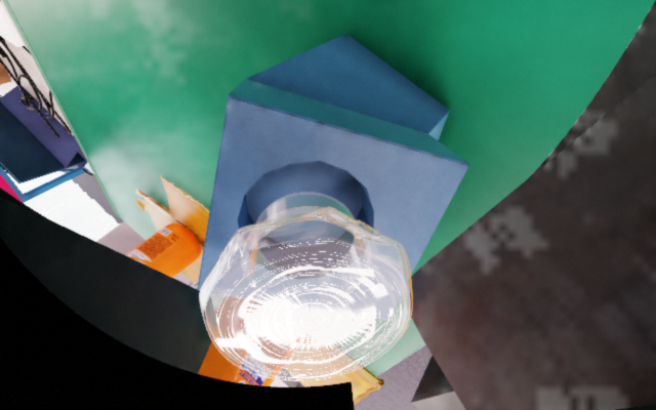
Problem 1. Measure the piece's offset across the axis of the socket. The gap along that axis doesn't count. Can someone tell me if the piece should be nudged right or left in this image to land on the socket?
It should be nudged right.
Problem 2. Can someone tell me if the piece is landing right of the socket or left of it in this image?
It's landing left of it.
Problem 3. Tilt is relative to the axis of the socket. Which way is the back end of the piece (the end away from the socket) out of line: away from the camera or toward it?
Away from the camera
